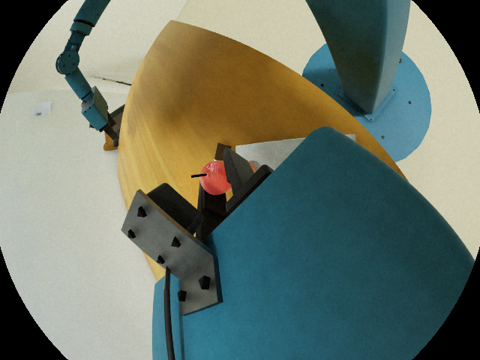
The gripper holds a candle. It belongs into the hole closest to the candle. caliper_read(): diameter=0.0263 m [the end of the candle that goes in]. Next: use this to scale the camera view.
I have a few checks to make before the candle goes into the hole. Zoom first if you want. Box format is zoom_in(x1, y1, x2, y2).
zoom_in(150, 130, 270, 250)
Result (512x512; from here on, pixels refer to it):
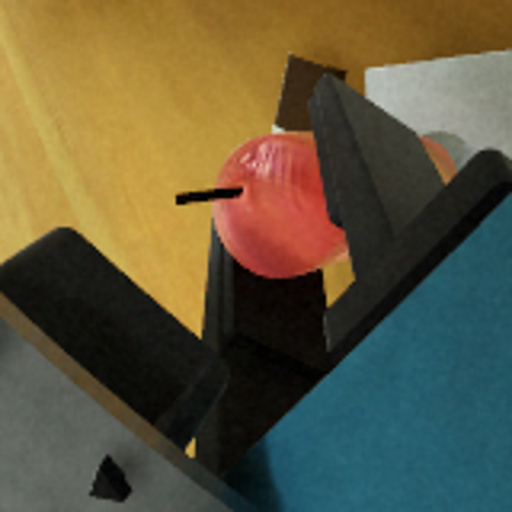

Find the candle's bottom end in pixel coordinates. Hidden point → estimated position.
[412, 184]

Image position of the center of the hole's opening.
[439, 182]

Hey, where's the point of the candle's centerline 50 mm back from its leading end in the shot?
[324, 197]

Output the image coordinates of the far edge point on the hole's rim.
[398, 186]

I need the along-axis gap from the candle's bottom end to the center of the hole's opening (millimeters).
3.4 mm

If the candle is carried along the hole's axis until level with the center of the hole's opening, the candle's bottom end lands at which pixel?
[420, 183]

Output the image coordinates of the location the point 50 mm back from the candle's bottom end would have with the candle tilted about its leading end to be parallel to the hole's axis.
[272, 198]

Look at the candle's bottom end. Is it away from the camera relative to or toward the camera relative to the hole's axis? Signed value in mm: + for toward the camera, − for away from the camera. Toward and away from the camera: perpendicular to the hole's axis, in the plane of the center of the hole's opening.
-6.2

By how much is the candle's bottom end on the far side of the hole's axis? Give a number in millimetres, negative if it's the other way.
6.2

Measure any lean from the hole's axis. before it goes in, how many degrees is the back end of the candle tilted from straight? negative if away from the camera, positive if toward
+15°

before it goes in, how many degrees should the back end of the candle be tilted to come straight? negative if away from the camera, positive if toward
-15°
